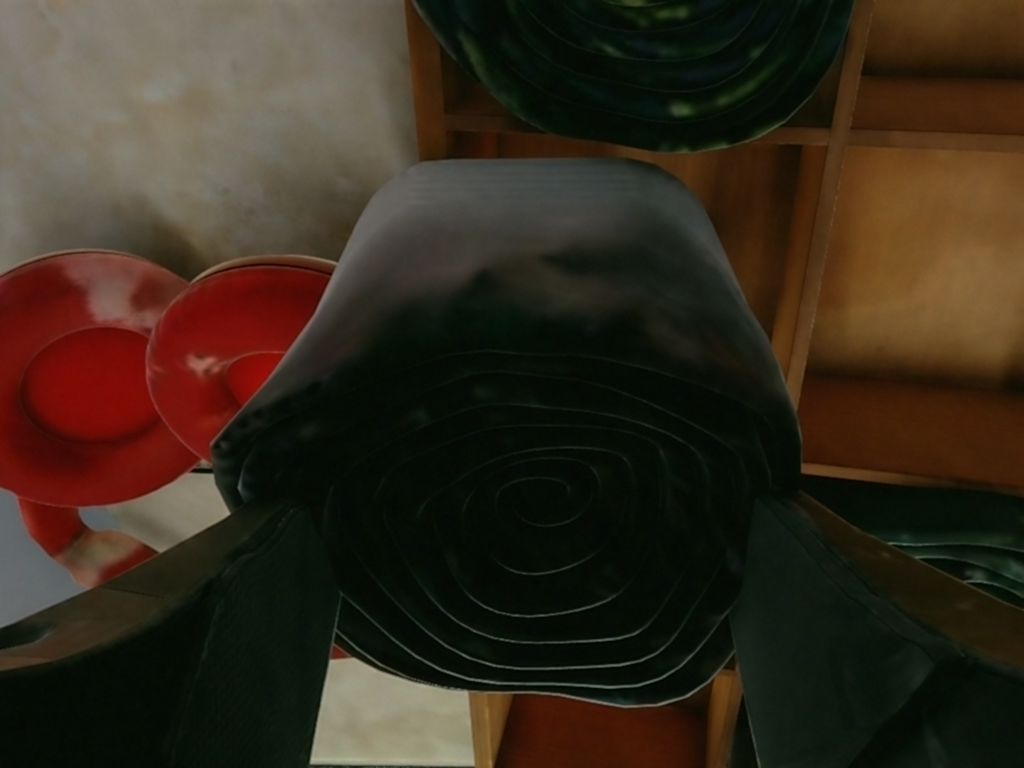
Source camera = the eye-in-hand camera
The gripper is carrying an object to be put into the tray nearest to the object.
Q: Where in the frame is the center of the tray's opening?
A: (620, 306)
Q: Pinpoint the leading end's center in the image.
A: (531, 329)
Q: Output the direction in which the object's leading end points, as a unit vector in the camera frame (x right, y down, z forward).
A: [0.03, -0.57, 0.82]
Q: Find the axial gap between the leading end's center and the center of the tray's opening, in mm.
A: 15 mm
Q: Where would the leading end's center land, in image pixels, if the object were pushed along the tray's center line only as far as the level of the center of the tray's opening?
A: (544, 300)
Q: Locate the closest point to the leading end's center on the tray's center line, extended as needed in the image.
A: (613, 336)
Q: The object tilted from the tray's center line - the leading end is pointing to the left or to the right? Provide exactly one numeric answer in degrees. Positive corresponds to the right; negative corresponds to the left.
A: -11
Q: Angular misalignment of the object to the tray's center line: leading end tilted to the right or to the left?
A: Left
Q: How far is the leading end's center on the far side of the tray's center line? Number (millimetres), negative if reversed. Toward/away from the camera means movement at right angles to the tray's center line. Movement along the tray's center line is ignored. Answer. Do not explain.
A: 5
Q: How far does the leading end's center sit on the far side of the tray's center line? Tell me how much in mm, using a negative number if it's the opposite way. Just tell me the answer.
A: 5
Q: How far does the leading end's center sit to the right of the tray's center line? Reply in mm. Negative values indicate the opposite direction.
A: -18
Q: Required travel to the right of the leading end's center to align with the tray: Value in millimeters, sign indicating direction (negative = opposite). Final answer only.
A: 18
